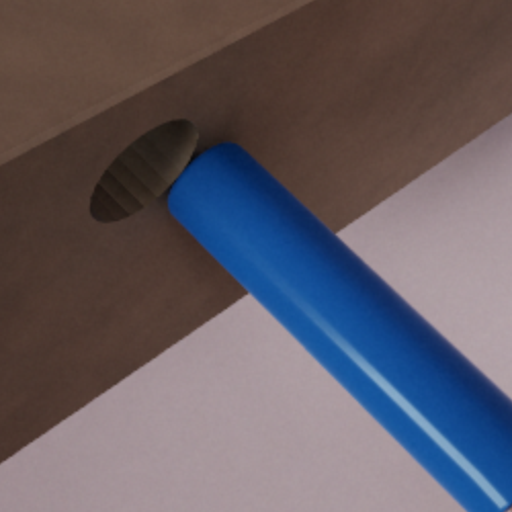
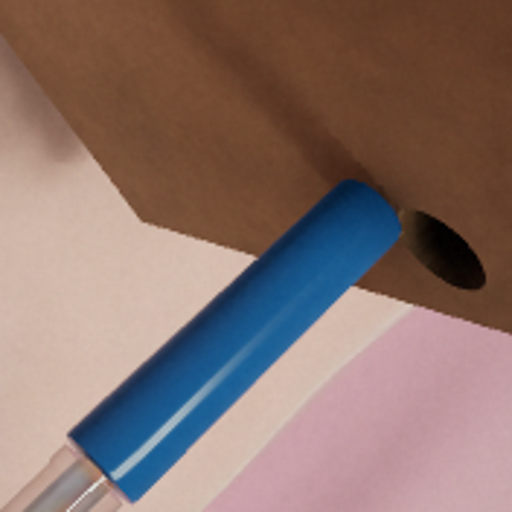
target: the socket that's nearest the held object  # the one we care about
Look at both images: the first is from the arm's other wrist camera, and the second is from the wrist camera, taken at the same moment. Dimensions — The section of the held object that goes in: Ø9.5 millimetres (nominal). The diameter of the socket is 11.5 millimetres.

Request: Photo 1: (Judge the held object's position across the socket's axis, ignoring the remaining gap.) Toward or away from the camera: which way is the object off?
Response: Away from the camera
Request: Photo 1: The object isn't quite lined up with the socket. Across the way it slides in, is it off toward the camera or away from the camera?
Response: away
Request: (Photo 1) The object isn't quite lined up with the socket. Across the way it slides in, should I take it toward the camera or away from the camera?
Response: toward
